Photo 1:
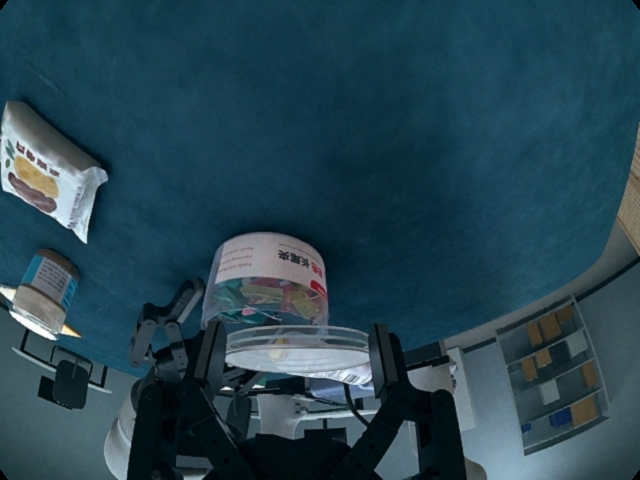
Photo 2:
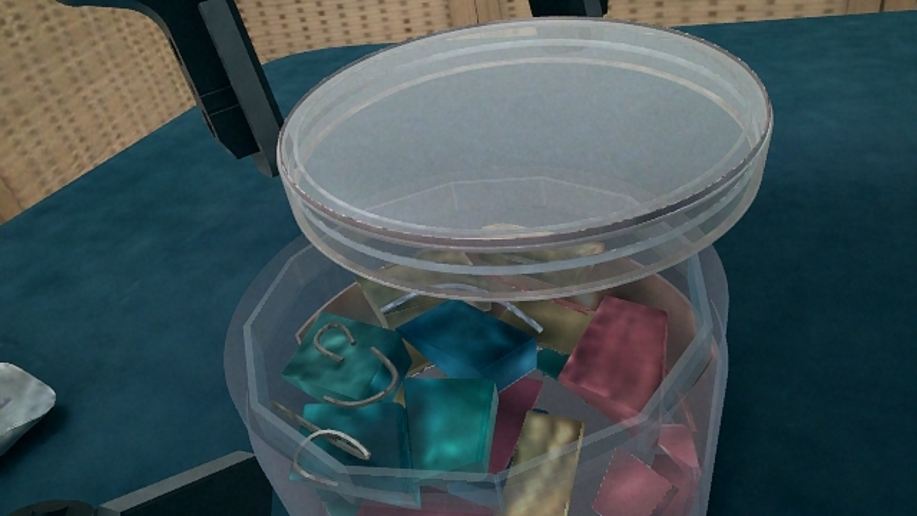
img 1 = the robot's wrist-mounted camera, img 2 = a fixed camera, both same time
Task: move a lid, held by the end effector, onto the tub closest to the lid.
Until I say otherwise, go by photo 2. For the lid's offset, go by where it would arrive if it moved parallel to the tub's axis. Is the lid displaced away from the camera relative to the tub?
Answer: Yes

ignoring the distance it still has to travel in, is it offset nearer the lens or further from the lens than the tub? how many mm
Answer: further from the lens, 26.7 mm

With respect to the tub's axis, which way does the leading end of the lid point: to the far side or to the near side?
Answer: far side

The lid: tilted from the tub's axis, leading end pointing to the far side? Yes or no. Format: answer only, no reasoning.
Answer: yes

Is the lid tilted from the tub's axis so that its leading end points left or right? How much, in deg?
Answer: 2.5° left

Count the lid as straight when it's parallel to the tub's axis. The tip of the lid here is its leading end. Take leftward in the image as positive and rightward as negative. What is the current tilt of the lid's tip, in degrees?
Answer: 2.5°

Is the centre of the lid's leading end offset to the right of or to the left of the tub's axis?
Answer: right

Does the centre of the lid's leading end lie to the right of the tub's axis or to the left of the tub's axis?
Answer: right
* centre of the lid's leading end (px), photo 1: [298, 346]
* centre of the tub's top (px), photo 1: [264, 333]
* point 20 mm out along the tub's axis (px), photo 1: [263, 359]
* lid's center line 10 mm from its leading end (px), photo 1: [298, 360]
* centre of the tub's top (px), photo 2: [466, 285]
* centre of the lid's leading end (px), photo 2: [515, 149]
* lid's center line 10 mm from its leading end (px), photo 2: [512, 107]
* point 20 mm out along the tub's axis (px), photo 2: [449, 199]
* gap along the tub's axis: 15.0 mm
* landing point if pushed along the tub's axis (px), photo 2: [522, 207]
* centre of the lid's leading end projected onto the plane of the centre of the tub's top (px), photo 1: [297, 326]

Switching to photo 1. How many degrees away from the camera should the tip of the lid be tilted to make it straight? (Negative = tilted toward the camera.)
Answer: 4.7°

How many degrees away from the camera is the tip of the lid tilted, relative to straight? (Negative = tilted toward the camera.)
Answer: -4.7°

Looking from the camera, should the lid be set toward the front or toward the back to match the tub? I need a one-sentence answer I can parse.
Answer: It should be set toward the back.

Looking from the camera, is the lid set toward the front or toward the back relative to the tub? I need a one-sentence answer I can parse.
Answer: It is set toward the front.
